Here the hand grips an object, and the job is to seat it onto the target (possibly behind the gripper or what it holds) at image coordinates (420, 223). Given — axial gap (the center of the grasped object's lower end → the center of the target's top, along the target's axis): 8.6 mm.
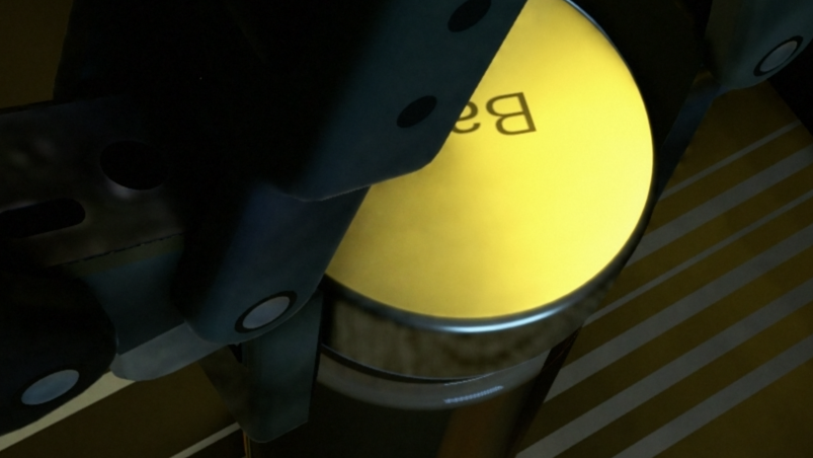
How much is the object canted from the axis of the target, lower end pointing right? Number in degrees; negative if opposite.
-3
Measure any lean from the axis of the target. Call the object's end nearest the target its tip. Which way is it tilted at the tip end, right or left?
left
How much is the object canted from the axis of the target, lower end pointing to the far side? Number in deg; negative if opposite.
+1
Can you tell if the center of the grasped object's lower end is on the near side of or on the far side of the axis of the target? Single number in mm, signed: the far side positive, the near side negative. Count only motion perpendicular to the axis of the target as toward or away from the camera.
0
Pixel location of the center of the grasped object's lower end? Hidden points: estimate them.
x=431, y=191
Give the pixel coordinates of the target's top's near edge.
x=386, y=394
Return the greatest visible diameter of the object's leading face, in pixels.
406 px
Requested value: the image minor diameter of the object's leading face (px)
352 px
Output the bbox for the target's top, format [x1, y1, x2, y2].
[233, 70, 600, 395]
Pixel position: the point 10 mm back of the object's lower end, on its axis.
x=445, y=145
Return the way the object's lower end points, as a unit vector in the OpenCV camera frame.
[-0.19, 0.39, 0.90]
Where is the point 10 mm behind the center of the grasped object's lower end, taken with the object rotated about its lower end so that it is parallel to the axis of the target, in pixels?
x=441, y=143
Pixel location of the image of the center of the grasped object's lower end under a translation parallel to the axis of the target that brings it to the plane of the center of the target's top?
x=424, y=227
